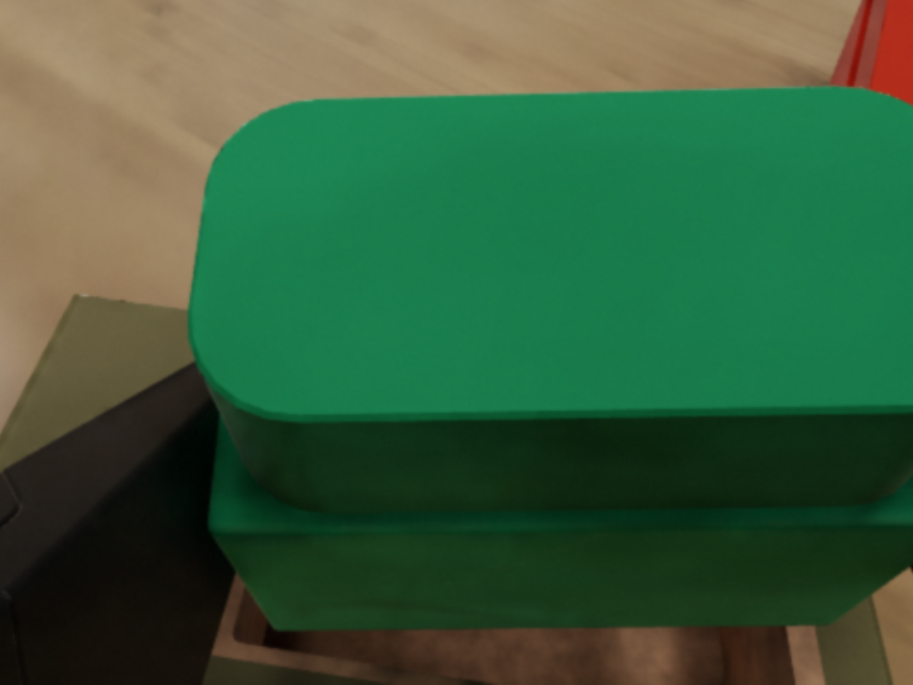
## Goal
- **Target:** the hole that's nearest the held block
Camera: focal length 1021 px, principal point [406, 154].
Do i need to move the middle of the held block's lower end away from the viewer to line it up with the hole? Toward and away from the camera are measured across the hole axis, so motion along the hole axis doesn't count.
Yes
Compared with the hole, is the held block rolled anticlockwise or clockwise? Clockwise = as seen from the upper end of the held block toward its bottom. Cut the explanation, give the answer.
Anticlockwise
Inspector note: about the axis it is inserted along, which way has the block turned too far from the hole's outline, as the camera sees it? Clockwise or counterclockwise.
counterclockwise
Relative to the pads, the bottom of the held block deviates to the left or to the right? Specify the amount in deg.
0°
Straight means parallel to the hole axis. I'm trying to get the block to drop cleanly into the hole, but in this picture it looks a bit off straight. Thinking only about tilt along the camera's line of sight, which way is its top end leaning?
Toward the camera
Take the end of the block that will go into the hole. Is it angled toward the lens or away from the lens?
Away from the lens
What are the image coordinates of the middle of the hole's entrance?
[518, 546]
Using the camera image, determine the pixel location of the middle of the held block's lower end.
[540, 488]
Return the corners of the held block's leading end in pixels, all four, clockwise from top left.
[288, 371], [775, 363], [836, 625], [270, 631]
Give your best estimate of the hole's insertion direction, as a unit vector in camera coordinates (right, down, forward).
[-0.06, 0.78, 0.63]
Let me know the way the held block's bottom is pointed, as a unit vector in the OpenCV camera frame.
[0.04, 0.59, 0.81]
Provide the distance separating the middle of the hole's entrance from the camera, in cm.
14.5 cm
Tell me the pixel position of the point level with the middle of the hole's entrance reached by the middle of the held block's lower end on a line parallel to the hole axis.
[522, 559]
